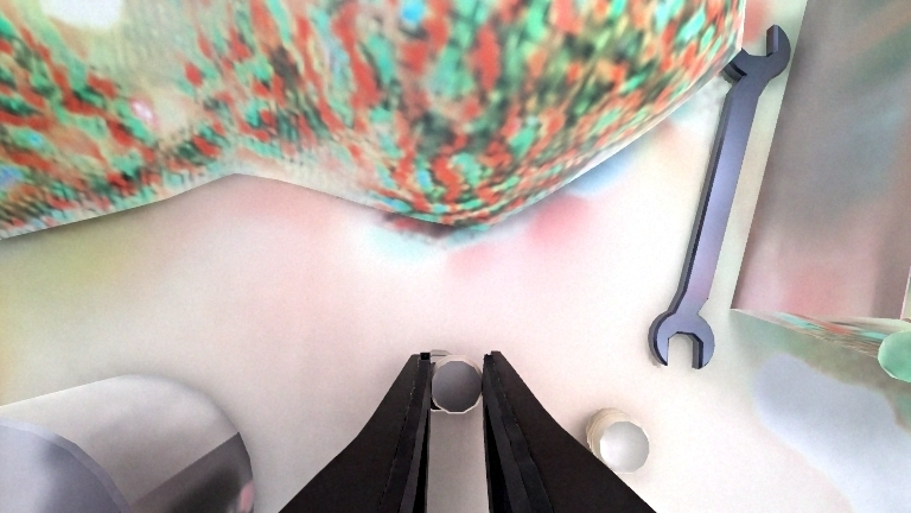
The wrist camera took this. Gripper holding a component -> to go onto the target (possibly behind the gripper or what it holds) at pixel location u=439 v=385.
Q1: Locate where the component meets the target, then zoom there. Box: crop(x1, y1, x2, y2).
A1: crop(390, 320, 520, 450)
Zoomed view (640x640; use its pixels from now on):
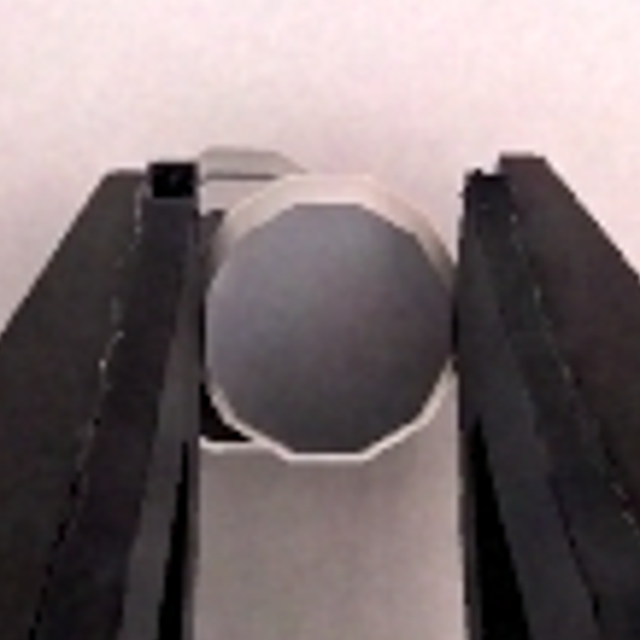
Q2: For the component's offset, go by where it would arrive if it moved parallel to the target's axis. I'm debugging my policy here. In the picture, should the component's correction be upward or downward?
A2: Downward
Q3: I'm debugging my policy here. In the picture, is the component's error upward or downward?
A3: Upward
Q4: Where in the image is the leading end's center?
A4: (326, 305)
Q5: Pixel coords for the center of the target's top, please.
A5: (242, 323)
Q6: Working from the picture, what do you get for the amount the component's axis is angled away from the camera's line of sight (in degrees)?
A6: 16°
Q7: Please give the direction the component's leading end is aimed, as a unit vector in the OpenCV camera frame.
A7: [-0.02, 0.08, 1.00]
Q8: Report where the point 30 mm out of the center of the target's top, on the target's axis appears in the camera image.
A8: (218, 514)
